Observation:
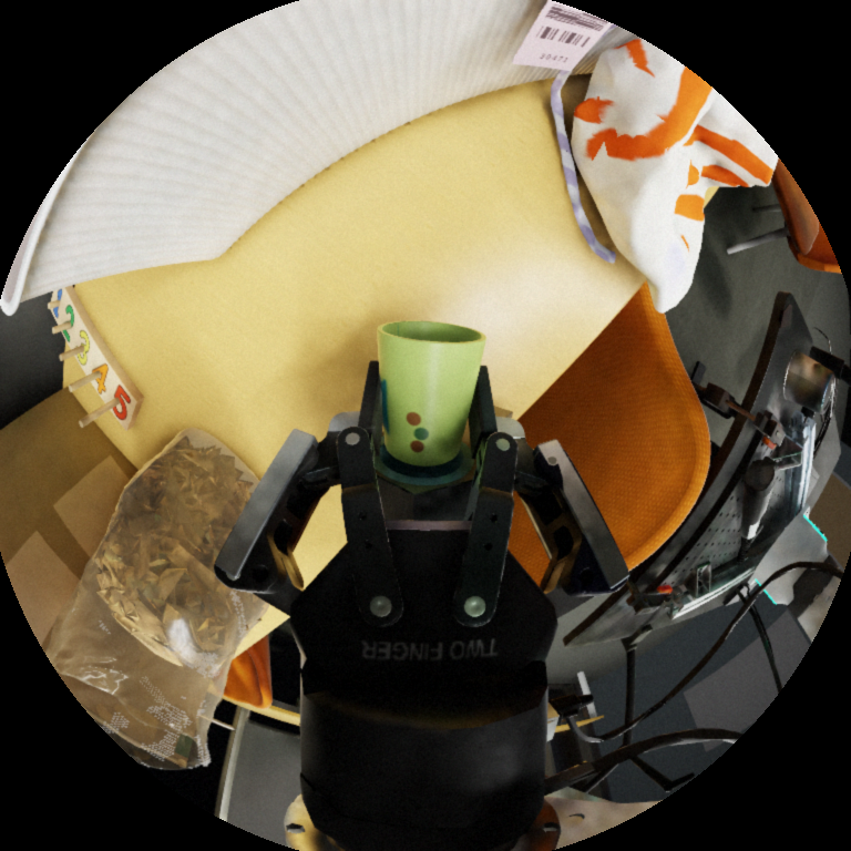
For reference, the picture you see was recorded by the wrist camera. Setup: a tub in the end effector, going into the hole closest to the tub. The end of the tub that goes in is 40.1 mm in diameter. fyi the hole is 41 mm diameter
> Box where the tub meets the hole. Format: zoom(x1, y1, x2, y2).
zoom(310, 280, 550, 520)
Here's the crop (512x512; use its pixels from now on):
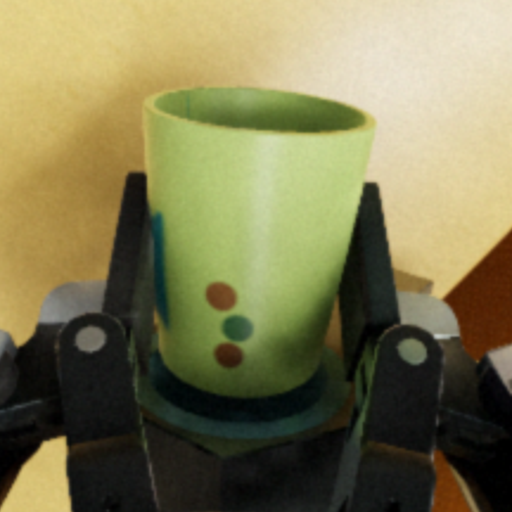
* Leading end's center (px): (239, 352)
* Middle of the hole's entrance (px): (238, 369)
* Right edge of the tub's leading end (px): (319, 358)
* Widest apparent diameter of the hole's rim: 181 px
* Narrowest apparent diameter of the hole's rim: 94 px
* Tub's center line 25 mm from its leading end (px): (248, 250)
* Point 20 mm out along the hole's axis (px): (244, 289)
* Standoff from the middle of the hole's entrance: 3.5 mm
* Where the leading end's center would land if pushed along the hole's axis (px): (238, 365)
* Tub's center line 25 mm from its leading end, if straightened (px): (247, 248)
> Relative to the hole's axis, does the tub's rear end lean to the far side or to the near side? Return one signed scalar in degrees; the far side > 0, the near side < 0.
-3
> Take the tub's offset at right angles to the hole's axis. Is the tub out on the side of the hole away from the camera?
Yes
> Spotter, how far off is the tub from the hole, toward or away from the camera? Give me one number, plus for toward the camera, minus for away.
-2.0 mm
